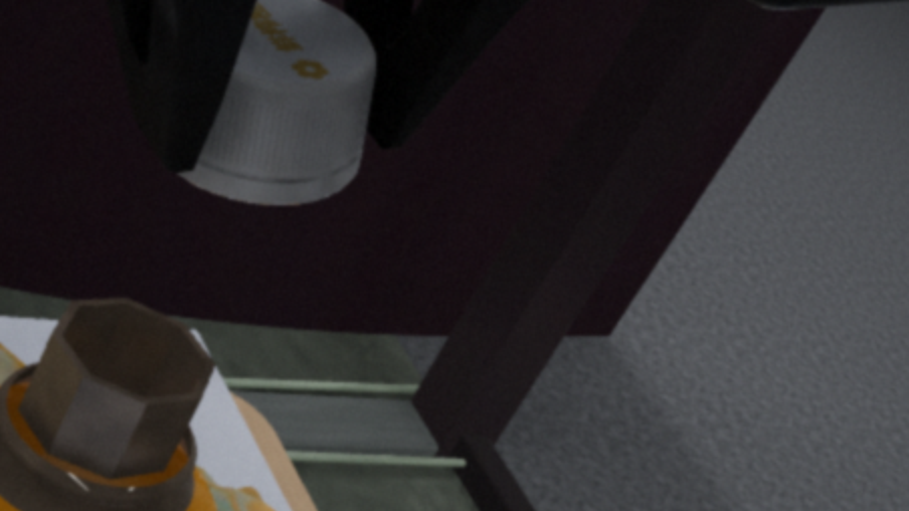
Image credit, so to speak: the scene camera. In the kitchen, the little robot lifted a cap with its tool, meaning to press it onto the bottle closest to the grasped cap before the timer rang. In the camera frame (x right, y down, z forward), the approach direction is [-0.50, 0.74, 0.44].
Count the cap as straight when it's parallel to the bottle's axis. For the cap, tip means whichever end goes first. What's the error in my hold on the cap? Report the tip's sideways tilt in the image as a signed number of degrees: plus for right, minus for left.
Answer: 13°
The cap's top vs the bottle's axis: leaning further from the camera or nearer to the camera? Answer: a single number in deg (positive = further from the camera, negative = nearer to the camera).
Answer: -8
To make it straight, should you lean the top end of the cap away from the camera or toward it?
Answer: away
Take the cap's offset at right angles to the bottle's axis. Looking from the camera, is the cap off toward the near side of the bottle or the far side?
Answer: Far side
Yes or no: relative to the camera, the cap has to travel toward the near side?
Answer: Yes
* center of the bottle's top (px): (136, 349)
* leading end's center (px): (256, 143)
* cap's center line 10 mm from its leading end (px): (265, 87)
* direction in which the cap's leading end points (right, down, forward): [-0.29, 0.74, 0.61]
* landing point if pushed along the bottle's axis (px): (168, 325)
